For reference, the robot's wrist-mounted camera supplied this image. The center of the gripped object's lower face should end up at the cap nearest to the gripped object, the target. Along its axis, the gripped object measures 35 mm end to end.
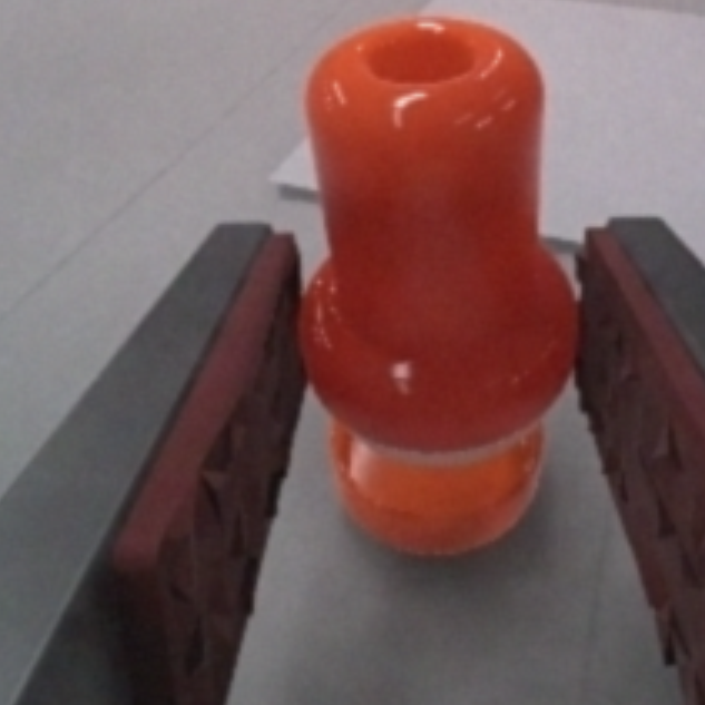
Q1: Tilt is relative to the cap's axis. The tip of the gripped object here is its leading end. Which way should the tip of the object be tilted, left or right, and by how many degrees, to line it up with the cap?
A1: Left, 3 degrees
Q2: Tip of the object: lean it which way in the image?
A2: Left
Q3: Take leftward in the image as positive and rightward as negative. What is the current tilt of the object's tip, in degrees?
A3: -3°
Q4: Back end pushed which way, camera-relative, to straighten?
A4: Away from the camera.
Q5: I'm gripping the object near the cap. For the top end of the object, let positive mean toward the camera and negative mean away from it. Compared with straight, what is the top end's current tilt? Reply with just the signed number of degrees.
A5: 2
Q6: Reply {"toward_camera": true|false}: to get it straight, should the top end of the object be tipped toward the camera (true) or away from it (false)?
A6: {"toward_camera": false}
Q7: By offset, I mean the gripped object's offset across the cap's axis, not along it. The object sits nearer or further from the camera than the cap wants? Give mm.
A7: Nearer, 5.7 mm.
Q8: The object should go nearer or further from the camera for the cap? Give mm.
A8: Further, 5.7 mm.
